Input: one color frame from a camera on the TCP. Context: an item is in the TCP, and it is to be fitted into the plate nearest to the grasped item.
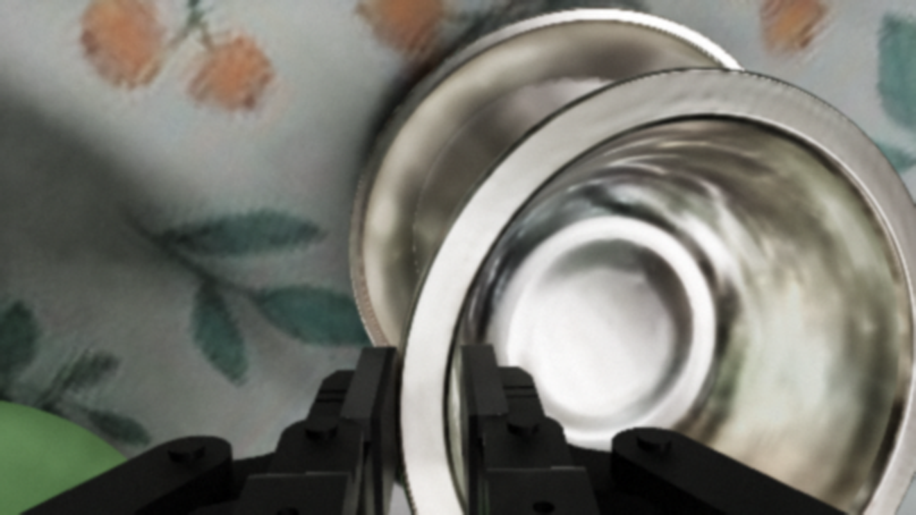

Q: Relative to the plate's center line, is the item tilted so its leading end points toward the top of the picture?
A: No
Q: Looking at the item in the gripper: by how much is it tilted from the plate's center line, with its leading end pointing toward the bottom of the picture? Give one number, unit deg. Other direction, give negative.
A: 14
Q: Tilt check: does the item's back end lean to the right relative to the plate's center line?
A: Yes
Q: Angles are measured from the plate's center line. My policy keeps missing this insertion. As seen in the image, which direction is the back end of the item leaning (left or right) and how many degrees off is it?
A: Right, 8 degrees
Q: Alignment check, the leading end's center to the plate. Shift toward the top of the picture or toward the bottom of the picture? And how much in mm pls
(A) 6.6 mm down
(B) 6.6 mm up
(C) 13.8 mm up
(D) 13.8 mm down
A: C
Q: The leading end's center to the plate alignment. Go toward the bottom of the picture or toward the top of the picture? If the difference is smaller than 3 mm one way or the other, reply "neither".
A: Up
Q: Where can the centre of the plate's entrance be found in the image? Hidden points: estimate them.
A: (580, 247)
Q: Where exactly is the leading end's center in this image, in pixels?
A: (602, 339)
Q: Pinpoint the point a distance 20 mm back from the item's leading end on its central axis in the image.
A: (640, 357)
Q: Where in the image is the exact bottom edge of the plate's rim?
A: (568, 431)
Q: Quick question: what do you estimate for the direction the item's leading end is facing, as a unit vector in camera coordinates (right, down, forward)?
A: [-0.29, -0.12, 0.95]
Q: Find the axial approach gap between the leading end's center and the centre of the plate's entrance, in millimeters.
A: 32.7
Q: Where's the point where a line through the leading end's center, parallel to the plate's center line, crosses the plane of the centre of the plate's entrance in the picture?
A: (568, 290)
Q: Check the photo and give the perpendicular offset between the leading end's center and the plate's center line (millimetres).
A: 14.1
